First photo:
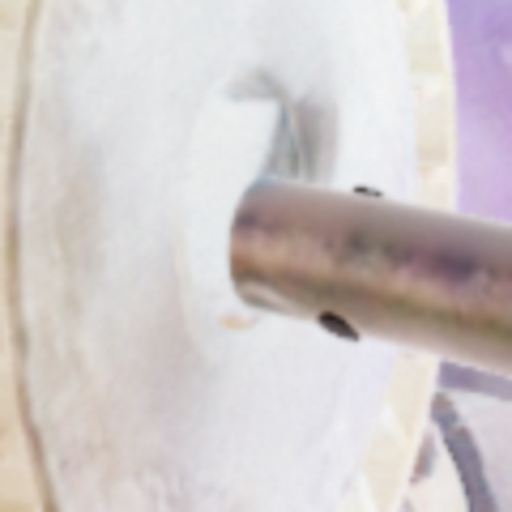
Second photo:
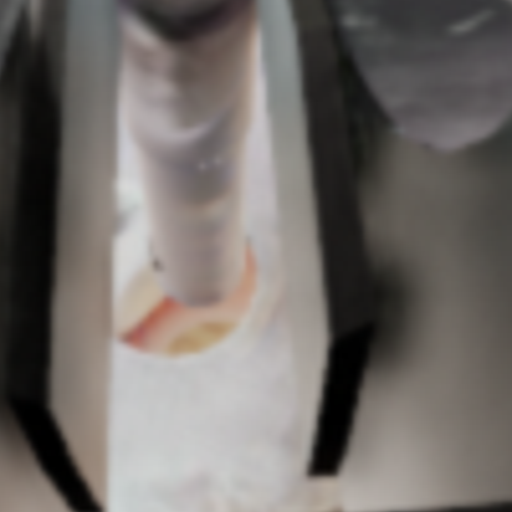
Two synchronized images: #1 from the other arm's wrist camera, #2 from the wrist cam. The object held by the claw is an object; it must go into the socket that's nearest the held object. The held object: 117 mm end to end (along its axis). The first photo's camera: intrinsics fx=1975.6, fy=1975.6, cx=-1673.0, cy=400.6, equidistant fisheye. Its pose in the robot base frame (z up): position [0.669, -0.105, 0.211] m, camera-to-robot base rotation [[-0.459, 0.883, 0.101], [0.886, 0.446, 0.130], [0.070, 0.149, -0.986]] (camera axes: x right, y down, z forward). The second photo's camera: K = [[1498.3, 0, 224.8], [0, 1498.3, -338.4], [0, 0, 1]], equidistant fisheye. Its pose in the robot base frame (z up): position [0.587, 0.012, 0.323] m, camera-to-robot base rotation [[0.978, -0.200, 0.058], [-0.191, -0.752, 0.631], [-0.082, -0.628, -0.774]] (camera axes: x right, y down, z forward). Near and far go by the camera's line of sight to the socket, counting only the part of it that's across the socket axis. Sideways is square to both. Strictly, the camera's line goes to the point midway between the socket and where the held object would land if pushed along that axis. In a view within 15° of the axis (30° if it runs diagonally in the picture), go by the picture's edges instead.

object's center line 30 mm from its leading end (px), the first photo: [477, 292]
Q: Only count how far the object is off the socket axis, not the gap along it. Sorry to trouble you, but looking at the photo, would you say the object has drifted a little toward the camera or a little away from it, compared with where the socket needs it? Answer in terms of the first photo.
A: toward
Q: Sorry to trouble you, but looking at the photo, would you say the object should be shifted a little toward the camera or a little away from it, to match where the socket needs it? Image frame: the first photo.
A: away
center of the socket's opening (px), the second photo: [172, 275]
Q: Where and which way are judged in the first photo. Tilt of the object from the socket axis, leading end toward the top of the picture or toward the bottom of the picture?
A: up
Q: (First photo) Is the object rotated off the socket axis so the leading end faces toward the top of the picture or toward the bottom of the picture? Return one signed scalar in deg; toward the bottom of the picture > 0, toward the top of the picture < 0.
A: -4
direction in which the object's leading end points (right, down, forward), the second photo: [0.00, 0.63, 0.78]
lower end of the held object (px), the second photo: [199, 266]
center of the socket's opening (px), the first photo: [247, 202]
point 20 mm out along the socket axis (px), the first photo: [392, 219]
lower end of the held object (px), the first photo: [259, 241]
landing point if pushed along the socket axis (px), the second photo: [201, 272]
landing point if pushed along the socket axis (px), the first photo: [234, 238]
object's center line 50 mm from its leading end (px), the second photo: [192, 161]
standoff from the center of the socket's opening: 3.5 mm
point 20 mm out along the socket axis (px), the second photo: [156, 239]
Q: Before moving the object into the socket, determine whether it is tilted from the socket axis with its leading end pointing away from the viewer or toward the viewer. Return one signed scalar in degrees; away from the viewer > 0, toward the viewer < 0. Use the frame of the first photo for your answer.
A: 3
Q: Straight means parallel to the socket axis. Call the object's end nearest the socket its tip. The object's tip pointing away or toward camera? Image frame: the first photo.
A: away
